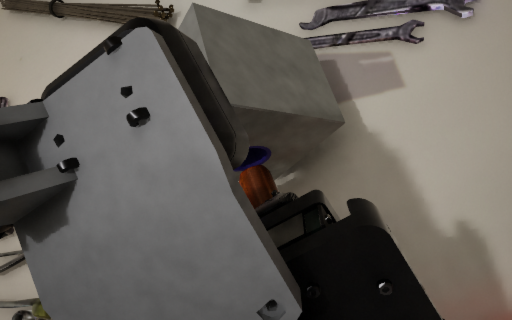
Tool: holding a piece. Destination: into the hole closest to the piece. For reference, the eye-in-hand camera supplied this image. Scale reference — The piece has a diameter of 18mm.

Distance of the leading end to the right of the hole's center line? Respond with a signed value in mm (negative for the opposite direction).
1
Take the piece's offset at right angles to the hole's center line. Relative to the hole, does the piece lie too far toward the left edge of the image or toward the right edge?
It lies too far toward the right edge.
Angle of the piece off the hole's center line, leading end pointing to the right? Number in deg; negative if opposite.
-7
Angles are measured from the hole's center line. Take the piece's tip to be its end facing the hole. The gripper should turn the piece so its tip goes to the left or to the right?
So the tip goes to the right.
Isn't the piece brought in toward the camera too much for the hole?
No
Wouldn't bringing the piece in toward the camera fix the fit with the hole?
Yes
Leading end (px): (252, 172)
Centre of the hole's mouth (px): (246, 159)
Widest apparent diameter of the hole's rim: 45 px
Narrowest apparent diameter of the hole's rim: 19 px
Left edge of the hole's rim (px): (224, 165)
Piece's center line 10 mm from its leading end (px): (259, 188)
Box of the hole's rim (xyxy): [224, 147, 267, 169]
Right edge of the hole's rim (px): (267, 153)
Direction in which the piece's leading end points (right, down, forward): [-0.36, -0.83, 0.42]
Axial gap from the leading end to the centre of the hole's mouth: 6 mm
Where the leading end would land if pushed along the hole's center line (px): (249, 162)
